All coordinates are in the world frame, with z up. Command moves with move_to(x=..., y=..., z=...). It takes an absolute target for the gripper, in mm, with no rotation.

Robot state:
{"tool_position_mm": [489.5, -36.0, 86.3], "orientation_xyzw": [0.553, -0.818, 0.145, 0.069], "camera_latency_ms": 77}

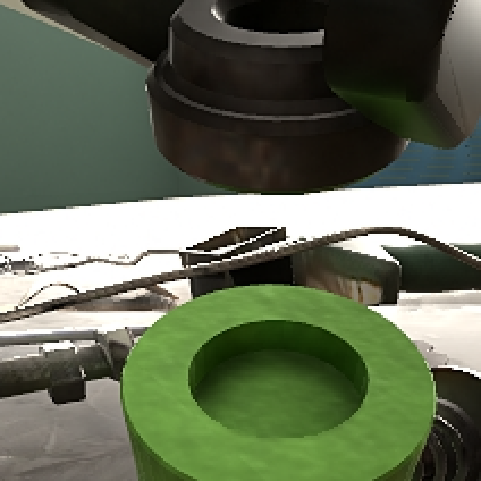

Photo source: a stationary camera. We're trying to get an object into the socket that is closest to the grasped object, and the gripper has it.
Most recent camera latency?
77 ms
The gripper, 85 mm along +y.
move_to(x=489.5, y=49.0, z=86.3)
